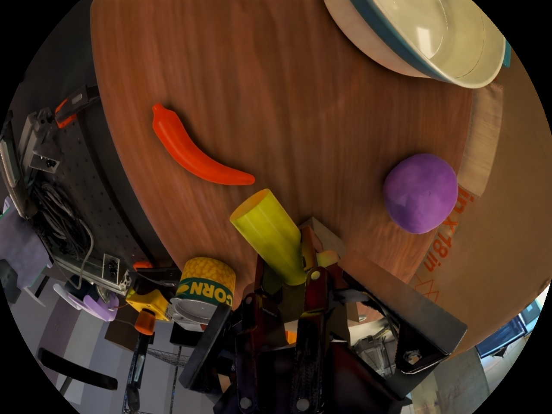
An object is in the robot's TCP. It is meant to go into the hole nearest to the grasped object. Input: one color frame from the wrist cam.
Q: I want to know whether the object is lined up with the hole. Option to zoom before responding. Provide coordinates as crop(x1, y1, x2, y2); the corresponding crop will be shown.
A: crop(180, 140, 370, 330)
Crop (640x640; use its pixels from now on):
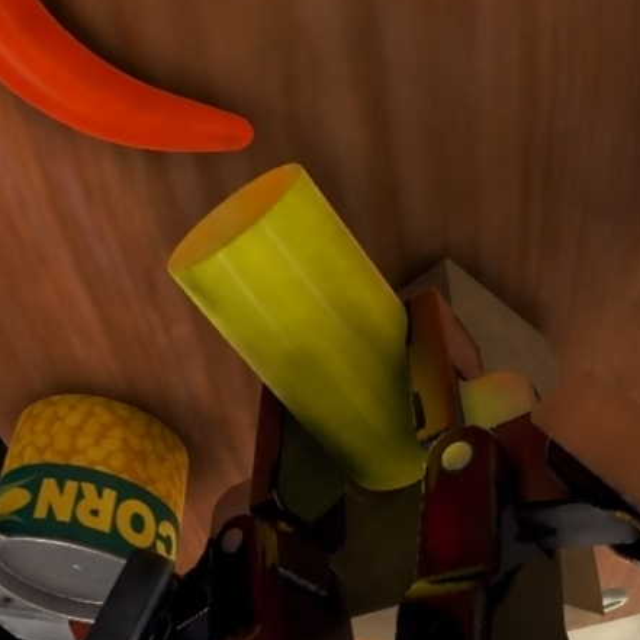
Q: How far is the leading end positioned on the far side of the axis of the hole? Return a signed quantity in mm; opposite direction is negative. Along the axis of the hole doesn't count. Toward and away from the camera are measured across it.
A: -12.1
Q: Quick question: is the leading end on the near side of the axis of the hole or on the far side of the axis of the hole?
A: Near side
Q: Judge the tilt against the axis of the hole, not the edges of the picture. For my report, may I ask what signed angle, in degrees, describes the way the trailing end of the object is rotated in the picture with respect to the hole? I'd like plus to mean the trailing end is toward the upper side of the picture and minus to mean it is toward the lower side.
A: +16.7°
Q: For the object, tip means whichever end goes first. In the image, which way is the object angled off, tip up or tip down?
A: Tip down
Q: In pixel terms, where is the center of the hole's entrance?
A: (387, 439)
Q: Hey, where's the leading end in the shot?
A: (408, 433)
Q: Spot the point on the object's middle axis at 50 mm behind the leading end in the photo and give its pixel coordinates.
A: (263, 256)
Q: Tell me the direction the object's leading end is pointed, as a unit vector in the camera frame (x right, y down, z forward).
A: [0.57, 0.76, 0.31]
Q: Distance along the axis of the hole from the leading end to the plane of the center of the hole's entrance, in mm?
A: 5.4 mm
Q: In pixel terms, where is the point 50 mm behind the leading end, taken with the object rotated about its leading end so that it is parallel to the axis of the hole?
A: (214, 320)
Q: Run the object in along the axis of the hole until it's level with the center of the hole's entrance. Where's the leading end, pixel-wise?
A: (425, 443)
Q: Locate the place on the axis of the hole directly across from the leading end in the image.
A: (370, 430)
